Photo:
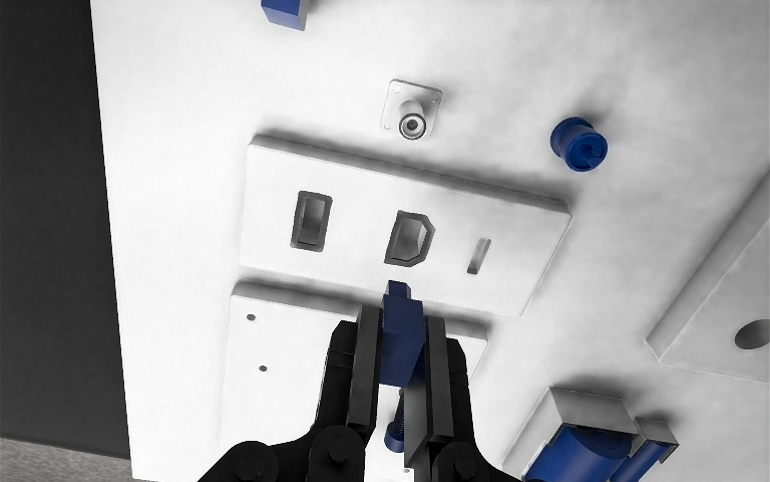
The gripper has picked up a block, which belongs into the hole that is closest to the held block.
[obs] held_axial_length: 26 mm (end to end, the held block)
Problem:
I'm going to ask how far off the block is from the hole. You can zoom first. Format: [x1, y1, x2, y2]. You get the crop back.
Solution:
[220, 180, 460, 420]
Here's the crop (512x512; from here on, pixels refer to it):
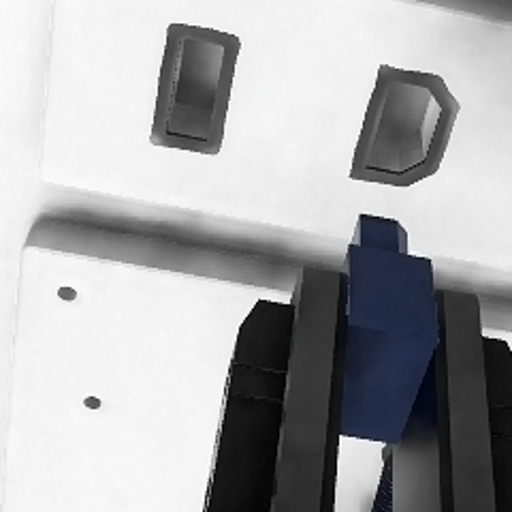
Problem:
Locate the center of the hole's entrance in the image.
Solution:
(405, 131)
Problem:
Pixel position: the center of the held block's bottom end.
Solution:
(372, 258)
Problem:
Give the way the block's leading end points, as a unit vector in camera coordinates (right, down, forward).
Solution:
[0.01, -0.55, 0.84]
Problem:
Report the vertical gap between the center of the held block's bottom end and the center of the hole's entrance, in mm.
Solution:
26.4
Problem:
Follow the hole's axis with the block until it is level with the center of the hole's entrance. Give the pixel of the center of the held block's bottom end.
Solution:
(369, 162)
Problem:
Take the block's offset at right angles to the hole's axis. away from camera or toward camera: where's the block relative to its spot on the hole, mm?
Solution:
away from camera, 6.0 mm
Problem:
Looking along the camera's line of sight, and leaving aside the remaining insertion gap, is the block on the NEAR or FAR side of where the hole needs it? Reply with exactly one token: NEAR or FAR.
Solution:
FAR
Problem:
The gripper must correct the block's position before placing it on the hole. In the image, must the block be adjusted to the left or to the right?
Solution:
To the right
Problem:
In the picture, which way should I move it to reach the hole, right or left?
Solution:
right
